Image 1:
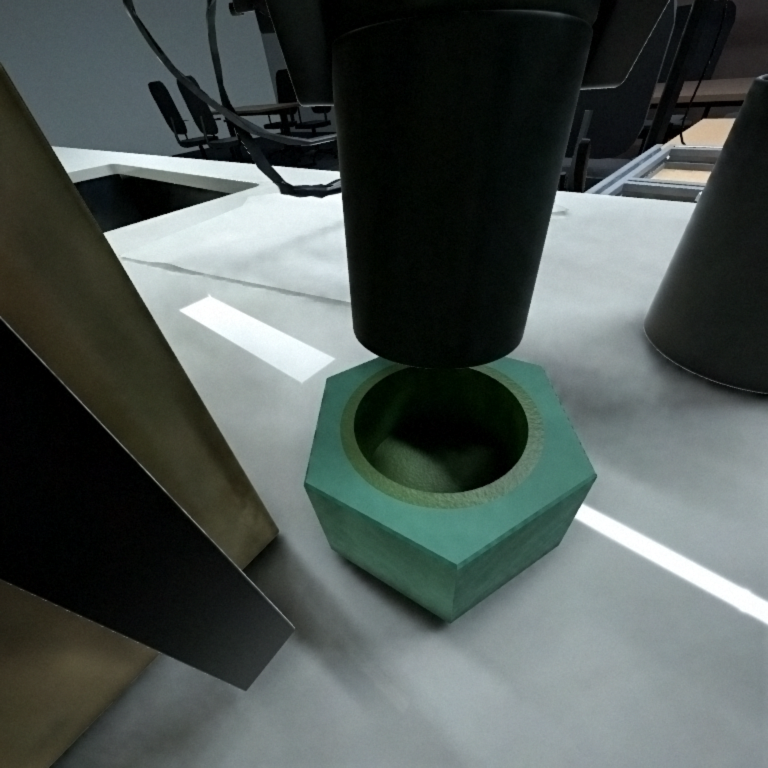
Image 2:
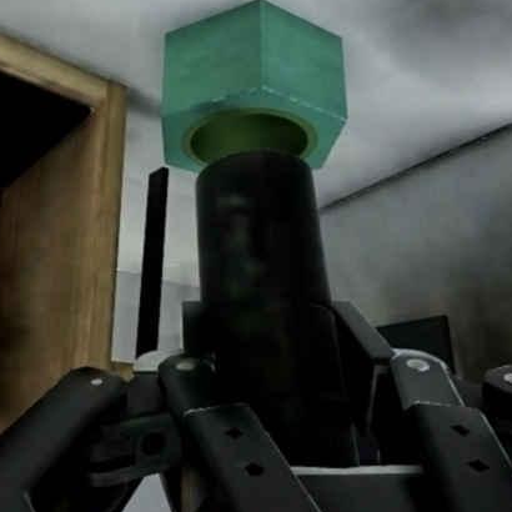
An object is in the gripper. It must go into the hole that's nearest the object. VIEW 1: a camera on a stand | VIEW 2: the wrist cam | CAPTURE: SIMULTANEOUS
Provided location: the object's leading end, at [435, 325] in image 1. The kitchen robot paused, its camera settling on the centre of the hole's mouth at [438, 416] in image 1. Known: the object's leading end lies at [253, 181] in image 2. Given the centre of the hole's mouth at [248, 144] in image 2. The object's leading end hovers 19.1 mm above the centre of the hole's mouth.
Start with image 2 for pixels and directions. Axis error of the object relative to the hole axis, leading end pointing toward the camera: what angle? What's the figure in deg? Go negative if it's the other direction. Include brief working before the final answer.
If it were straight, the object would be seen about 65° from end-on
It's seen about 59° from end-on
Its rear end leans 65 - 59 = 6° toward the camera, so its leading end points away from the camera
Answer: -6
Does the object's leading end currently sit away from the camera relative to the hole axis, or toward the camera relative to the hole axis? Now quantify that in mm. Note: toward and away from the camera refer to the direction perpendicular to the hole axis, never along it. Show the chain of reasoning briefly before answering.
Image 2: leading end at [253, 181], hole at [248, 144]
Image 1: leading end at [435, 325], hole at [438, 416]
Let g be the gap along the axis, d the offset away from image 2's camera, and s the offset to the right in image 2
s ≈ 1.5 mm
In image 2 it looks 11.7 mm out along the axis: 0.88 g + 0.48 d = 11.7
In image 1 it looks 20.7 mm out along the axis: 0.68 g - 0.72 d + 0.17 s = 20.7
Solving: g = 19.0 mm, d = -10.5 mm
Answer: 10.5 mm toward
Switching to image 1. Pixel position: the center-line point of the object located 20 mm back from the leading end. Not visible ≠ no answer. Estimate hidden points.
[442, 231]
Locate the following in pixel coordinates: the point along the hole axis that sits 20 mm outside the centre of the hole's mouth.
[439, 349]
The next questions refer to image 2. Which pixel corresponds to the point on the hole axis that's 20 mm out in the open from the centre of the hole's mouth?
[248, 197]
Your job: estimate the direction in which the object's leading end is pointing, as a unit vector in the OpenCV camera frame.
[-0.03, -0.91, 0.41]
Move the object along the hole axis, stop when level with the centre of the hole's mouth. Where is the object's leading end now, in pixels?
[252, 129]
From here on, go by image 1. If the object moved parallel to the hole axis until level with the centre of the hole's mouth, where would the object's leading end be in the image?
[435, 387]
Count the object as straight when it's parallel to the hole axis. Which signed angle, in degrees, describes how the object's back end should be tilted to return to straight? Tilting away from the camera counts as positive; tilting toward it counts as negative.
-6°
